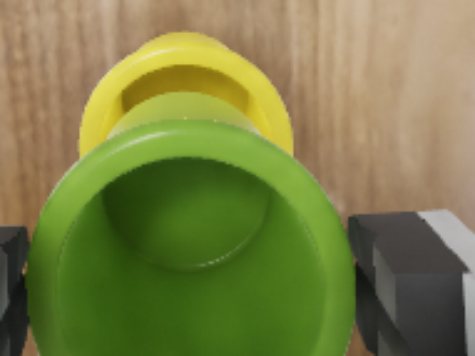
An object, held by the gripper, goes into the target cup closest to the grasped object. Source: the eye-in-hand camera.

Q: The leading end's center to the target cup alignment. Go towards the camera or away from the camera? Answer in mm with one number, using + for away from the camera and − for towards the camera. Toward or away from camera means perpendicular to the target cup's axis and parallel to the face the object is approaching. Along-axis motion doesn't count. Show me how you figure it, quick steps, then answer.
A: Leading end at (185, 179), target cup at (185, 151)
Gap along the axis ≈ 17.0 mm
Pushed straight in, it lands at (184, 143)
Its miss has a component of 8.1 px towards the camera
Scale that way ≈ 3.83 px/mm
Offset = 8.1 / 3.83 = 2.1 mm
So: 2.1
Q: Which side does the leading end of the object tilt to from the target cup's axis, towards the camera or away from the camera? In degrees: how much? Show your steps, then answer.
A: If it were straight, the object would be seen about 29° from end-on
It's seen about 25° from end-on
Its back end leans 29 - 25 = 4° towards the camera, so its leading end points away from the camera
So: away, 4°
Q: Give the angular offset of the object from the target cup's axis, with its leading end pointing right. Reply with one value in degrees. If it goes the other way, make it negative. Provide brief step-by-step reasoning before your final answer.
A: Leading end at (185, 179)
30 mm back along its center line: (188, 267)
If it were straight, that would be at (186, 279)
The difference has a component of 1.8 px right
At about 6.11 px/mm, that's 1.8 / 6.11 = 0.3 mm
Its back end leans asin(0.3 / 30) = 1° that way, so its leading end points left
So: -1
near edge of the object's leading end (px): (183, 90)
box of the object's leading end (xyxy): [96, 90, 274, 268]
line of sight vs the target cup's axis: 27°
